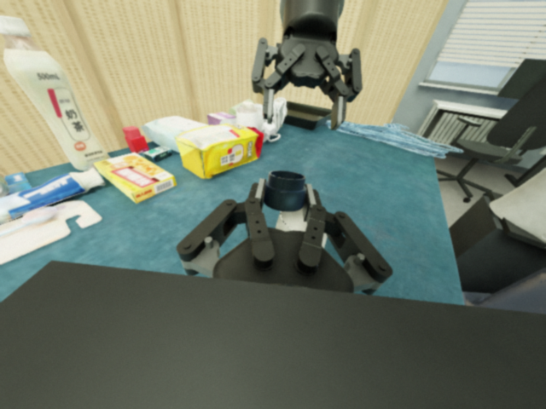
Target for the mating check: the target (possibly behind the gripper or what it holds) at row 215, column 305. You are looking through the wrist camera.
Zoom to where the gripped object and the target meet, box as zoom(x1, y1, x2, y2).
zoom(200, 120, 340, 260)
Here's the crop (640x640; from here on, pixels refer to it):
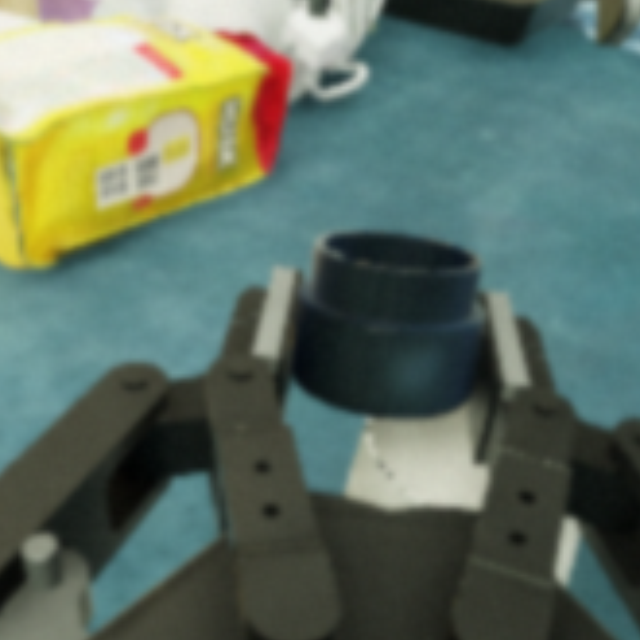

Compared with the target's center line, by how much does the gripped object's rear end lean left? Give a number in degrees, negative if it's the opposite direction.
2

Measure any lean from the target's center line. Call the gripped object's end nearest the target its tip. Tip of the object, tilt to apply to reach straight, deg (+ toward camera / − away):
-17°

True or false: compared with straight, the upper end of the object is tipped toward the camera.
False

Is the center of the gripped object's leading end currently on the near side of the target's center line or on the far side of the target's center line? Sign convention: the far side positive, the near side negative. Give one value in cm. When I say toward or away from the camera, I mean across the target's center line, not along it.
0.05

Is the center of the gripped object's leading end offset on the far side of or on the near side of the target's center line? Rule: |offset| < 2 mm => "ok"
ok

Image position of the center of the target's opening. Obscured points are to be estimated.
x=480, y=437

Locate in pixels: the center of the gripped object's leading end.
x=379, y=383

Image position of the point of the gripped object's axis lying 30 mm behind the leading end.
x=397, y=254

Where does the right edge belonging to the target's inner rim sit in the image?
x=593, y=462

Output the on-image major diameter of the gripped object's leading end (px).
180 px

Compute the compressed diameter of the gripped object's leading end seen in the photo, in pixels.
69 px

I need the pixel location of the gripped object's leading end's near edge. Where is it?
x=364, y=419

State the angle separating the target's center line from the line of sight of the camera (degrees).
49°

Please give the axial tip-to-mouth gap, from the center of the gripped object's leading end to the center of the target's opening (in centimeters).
0.88 cm

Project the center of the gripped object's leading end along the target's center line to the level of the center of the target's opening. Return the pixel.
x=375, y=412

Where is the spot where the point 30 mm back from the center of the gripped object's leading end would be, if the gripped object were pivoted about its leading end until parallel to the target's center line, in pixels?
x=397, y=270
